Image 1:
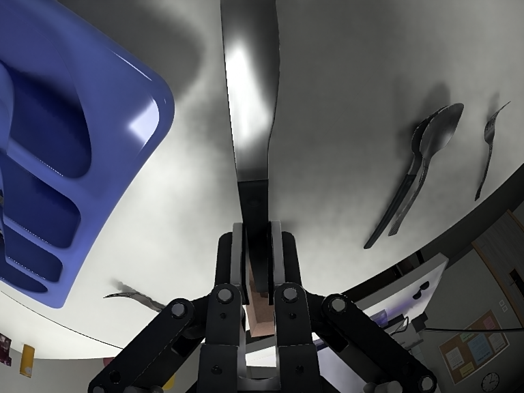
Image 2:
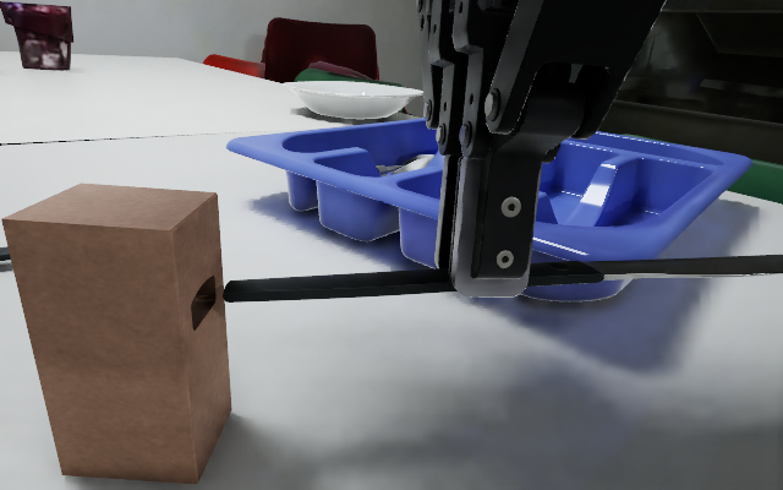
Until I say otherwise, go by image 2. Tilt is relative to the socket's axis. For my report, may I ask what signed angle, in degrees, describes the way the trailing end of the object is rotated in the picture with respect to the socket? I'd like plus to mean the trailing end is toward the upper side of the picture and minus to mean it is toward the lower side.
+7°
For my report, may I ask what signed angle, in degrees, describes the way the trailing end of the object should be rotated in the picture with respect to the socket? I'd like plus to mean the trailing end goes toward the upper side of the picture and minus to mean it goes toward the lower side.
-7°
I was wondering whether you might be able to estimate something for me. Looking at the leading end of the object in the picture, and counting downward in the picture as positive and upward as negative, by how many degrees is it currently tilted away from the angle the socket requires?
+7°
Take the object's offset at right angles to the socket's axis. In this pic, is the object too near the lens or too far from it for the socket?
Too far
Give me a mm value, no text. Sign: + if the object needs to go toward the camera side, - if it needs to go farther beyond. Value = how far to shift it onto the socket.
6.1
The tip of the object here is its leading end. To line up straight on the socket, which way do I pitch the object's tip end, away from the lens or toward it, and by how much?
Away from the lens, 9°
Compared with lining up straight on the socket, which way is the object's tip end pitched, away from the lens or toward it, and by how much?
Toward the lens, 9°
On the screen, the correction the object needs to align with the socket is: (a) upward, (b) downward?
(b) downward
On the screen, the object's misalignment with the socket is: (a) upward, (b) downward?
(a) upward
